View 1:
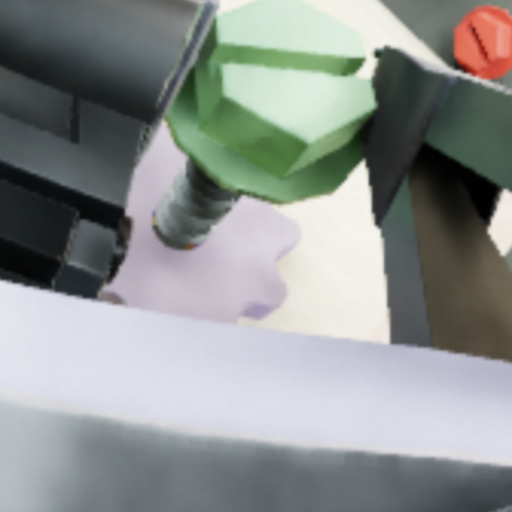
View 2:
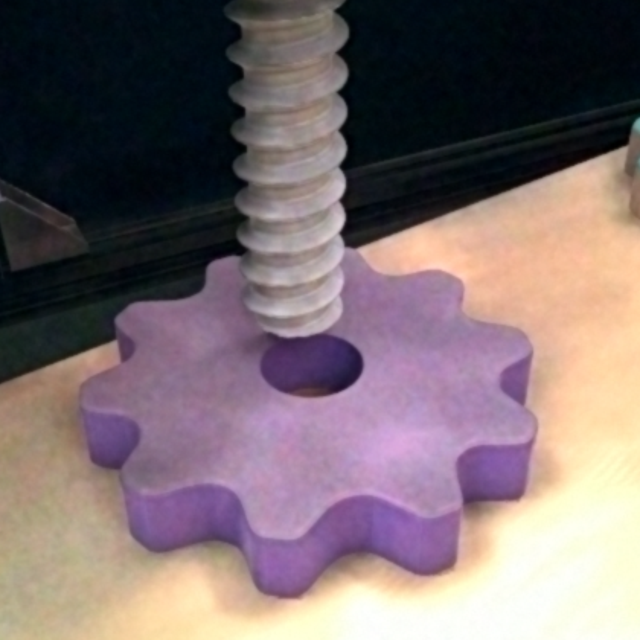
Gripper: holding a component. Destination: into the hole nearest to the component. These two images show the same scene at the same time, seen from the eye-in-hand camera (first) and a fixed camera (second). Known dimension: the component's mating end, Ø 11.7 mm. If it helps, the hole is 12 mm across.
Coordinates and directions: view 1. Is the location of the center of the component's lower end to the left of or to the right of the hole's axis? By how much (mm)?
left, 2 mm
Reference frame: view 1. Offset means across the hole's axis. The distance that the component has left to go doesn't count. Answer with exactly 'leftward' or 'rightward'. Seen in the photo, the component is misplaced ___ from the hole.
leftward
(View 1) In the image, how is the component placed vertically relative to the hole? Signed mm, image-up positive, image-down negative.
-2 mm
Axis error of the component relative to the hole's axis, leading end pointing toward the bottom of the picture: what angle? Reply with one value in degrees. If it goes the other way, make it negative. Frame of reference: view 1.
1
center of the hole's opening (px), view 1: [180, 223]
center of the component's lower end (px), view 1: [179, 220]
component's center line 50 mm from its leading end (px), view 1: [273, 88]
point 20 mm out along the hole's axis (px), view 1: [212, 182]
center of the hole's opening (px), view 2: [311, 363]
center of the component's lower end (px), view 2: [296, 311]
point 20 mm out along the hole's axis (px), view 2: [308, 212]
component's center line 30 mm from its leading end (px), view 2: [292, 58]
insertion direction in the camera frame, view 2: [0.00, 0.80, 0.60]
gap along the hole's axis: 6 mm
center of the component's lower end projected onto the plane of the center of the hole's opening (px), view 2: [297, 351]
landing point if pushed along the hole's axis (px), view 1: [171, 231]
